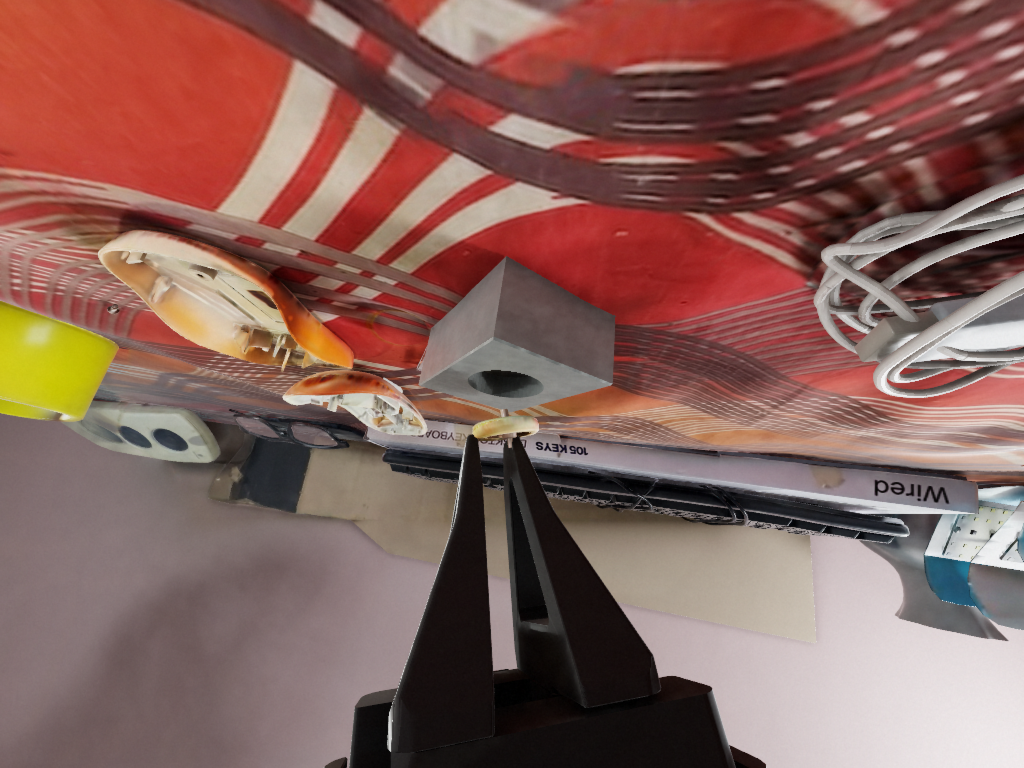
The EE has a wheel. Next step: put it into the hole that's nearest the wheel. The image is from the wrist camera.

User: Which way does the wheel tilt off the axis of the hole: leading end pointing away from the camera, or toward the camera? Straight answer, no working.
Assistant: toward

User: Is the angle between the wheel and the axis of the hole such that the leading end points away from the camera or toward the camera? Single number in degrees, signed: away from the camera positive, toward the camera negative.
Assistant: -4

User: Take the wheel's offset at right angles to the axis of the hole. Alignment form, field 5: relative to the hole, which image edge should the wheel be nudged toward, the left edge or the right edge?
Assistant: Left edge

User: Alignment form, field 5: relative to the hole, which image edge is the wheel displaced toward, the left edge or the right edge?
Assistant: Right edge

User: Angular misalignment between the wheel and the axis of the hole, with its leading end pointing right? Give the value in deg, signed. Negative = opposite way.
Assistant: -15

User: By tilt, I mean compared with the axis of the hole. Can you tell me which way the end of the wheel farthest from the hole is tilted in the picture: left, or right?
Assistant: Right
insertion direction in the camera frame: [0.13, -0.94, 0.32]

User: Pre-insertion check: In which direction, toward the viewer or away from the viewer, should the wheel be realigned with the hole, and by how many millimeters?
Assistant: Toward the viewer, 8.6 mm

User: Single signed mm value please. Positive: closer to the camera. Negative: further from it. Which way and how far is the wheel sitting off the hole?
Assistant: -8.6
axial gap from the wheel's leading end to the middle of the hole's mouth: 6.5 mm
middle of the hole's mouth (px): (505, 385)
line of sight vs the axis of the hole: 72 deg
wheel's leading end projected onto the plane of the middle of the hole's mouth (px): (506, 392)
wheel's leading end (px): (504, 409)
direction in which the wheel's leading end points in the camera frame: [-0.12, -0.96, 0.24]
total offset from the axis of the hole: 8.7 mm
